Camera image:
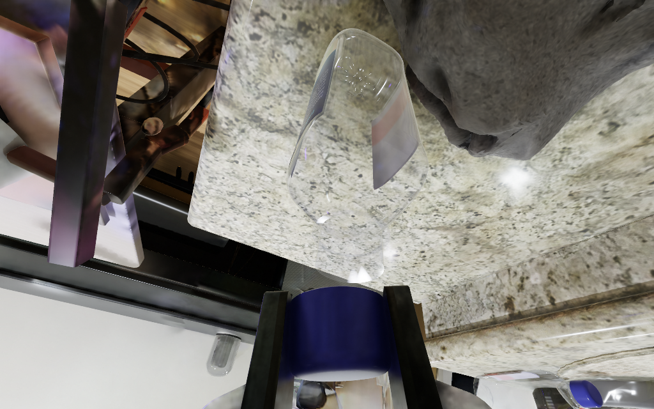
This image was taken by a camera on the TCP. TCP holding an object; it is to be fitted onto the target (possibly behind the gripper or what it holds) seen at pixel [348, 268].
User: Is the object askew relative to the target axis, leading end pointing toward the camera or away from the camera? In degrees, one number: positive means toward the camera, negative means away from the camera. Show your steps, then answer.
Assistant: If it were straight, the object would be seen about 71° from end-on
It's seen about 71° from end-on
Its tail end leans 71 - 71 = 0°
Answer: 0

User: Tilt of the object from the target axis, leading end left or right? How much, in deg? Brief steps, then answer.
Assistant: Leading end at [336, 304]
20 mm back along its center line: [340, 376]
If it were straight, that would be at [331, 375]
The difference has a component of 9.6 px right
At about 3.56 px/mm, that's 9.6 / 3.56 = 2.7 mm
Its tail end leans asin(2.7 / 20) = 8° that way, so its leading end points left
Answer: Left, 8 deg
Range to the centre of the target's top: 9.7 cm
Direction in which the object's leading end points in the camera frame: [-0.03, -0.76, 0.65]
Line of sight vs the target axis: 63 deg
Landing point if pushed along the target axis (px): [339, 266]
